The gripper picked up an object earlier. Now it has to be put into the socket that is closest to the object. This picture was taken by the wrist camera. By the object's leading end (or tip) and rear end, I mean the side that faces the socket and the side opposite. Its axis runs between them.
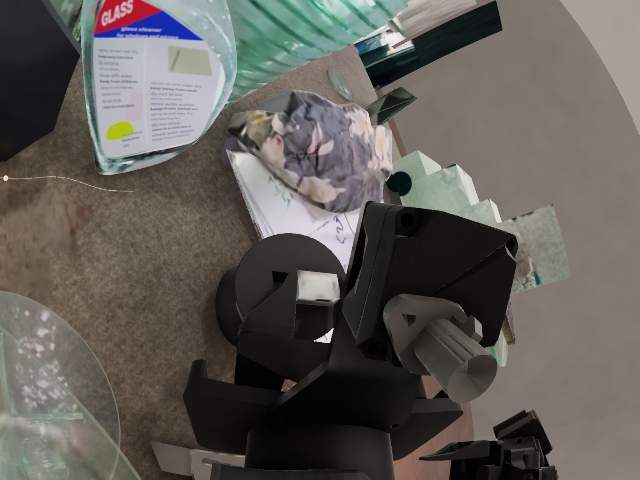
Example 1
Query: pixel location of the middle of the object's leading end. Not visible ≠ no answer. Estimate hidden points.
(313, 293)
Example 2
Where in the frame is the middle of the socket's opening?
(292, 285)
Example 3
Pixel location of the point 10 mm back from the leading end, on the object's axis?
(316, 288)
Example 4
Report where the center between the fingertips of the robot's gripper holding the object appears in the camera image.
(316, 279)
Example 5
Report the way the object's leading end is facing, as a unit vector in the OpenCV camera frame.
[-0.22, 0.48, 0.85]
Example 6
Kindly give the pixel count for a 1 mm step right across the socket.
1.5
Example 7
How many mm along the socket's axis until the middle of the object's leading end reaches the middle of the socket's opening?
7 mm
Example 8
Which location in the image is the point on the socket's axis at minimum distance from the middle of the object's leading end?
(294, 282)
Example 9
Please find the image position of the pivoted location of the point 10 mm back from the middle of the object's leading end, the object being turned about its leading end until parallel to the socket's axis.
(316, 289)
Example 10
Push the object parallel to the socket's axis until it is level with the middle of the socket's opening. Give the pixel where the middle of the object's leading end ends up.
(311, 296)
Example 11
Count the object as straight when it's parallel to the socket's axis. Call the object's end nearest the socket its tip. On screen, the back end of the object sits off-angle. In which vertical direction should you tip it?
Down
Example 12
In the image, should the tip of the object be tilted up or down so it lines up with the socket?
up
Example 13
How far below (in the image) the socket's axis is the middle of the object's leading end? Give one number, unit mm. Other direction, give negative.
6
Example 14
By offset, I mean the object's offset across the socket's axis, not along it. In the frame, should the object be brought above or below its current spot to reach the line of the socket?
Above
